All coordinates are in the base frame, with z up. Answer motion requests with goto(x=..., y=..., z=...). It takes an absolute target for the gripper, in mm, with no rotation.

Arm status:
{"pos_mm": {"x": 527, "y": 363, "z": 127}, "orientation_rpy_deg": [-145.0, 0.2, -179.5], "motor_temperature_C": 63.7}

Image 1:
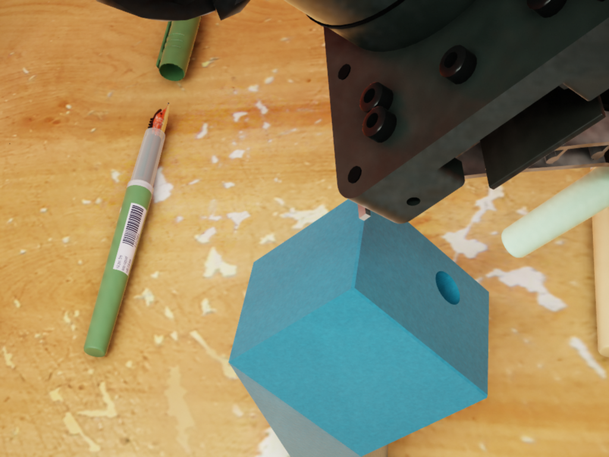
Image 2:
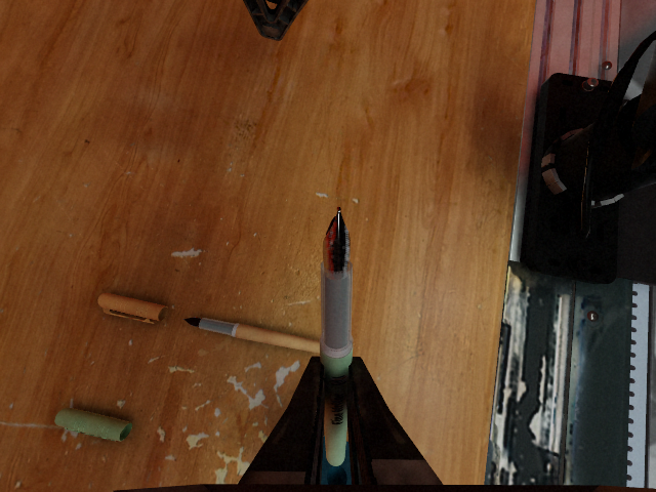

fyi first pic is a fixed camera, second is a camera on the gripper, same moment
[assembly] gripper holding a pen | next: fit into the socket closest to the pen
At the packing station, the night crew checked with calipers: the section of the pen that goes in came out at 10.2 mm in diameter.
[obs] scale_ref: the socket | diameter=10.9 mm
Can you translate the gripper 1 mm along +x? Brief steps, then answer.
Now at {"x": 527, "y": 363, "z": 127}
Move by {"x": 1, "y": 0, "z": 0}
x: 527 + 1 = 528
y: 363 + 0 = 363
z: 127 + 0 = 127
Final answer: goto(x=528, y=363, z=127)
